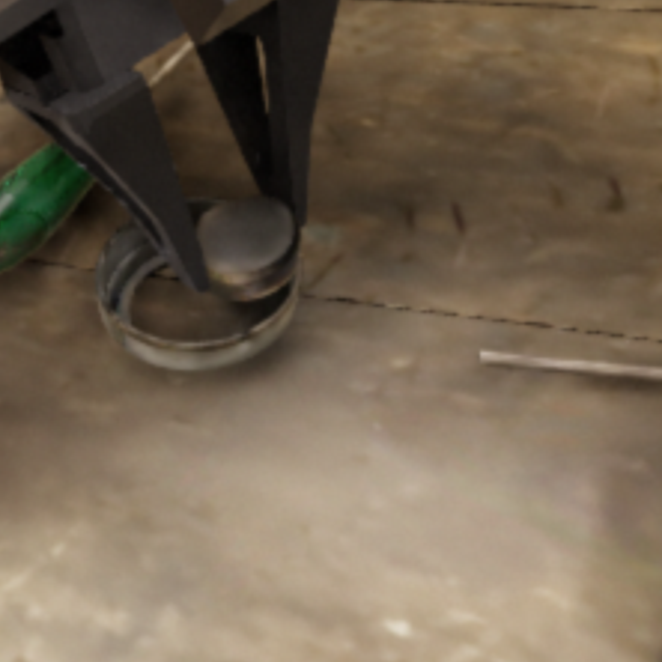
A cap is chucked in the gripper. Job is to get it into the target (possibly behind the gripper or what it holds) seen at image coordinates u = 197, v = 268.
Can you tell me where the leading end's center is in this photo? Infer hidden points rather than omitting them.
(246, 258)

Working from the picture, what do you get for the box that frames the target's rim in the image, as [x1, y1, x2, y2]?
[101, 200, 296, 341]

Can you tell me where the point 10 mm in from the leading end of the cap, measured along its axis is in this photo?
(243, 236)

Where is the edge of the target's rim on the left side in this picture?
(100, 269)

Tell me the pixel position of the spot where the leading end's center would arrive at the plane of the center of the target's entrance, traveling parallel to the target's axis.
(245, 270)

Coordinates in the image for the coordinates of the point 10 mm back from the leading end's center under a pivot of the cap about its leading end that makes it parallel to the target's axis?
(248, 233)

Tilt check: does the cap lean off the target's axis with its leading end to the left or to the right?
Right

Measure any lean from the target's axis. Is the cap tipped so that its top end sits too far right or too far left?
left

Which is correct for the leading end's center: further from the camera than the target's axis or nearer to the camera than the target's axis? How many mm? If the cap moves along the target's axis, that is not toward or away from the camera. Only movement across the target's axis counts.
Nearer, 1.1 mm

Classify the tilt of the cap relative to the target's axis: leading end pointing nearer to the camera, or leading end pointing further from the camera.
Further

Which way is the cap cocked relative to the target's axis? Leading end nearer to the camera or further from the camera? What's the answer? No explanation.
Further
